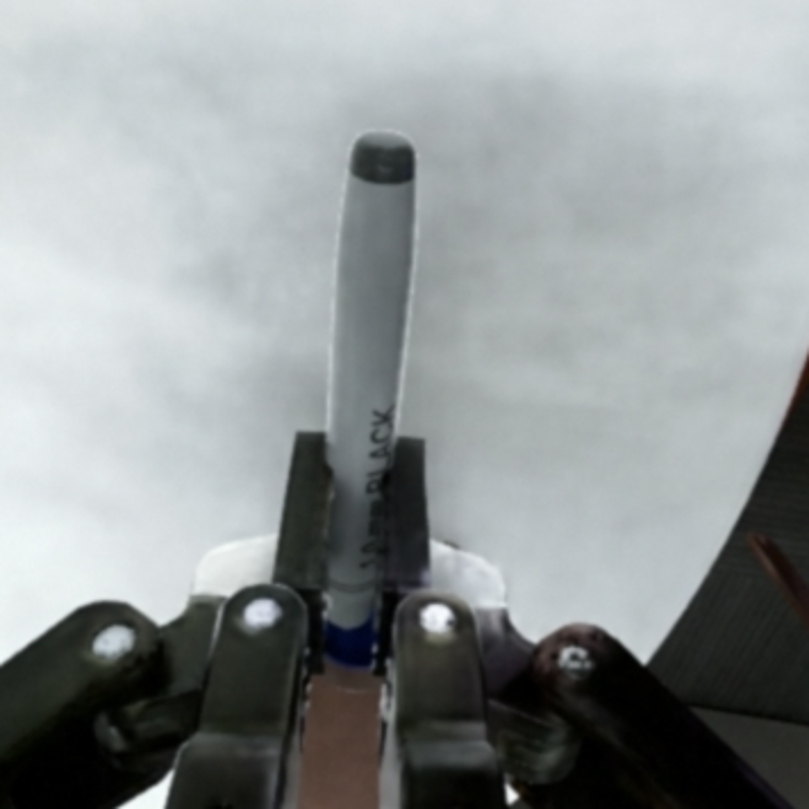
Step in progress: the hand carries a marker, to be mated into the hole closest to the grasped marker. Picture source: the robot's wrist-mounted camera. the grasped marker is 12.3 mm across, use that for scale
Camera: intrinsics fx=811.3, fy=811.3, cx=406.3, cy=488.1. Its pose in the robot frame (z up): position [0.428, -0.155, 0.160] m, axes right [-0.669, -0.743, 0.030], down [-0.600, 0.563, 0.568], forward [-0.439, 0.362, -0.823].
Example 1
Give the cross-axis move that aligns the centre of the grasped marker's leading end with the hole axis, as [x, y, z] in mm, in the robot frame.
[-2.2, -2.0, -0.2]
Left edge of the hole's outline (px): [317, 630]

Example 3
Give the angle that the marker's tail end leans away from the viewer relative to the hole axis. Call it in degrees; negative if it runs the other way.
-11

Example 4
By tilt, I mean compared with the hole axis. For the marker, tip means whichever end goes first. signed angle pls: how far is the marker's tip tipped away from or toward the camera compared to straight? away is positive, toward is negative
+11°

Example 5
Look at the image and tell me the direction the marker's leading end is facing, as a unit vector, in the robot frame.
[-0.66, 0.72, -0.18]
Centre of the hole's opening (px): [360, 633]
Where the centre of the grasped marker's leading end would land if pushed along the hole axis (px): [345, 633]
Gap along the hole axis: 1.9 mm
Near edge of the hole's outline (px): [357, 665]
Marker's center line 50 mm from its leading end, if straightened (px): [365, 422]
